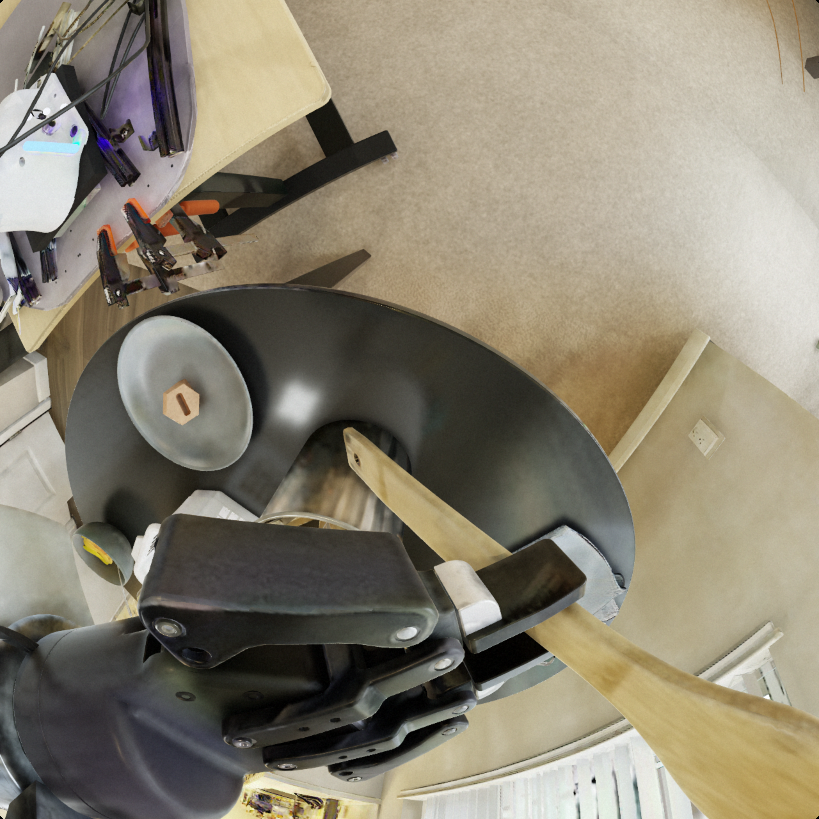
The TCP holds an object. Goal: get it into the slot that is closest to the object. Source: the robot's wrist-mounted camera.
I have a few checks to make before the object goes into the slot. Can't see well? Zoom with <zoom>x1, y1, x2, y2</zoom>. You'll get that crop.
<zoom>100, 150, 550, 600</zoom>
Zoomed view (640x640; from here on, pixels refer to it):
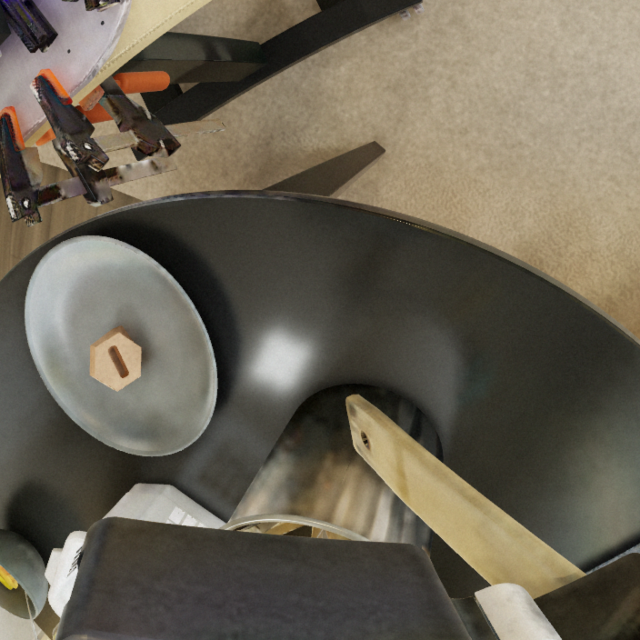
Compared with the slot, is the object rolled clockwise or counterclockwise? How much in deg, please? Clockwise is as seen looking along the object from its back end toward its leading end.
clockwise, 11°
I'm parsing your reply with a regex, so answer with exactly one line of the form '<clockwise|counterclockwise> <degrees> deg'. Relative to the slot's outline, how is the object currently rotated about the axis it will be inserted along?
clockwise 11 deg
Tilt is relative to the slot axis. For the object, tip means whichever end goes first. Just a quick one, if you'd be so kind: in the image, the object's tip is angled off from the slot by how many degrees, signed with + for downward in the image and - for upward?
-16°
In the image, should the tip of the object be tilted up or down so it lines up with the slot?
down
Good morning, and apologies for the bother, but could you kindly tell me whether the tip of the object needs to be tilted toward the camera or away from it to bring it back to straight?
Toward
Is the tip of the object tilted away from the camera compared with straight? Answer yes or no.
yes
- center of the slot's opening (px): (118, 361)
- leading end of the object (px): (354, 420)
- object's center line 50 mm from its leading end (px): (410, 476)
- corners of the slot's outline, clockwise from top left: (106, 349), (115, 343), (130, 374), (121, 379)
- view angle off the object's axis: 31°
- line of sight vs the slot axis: 20°
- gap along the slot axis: 282.4 mm
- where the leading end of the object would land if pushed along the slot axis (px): (118, 361)
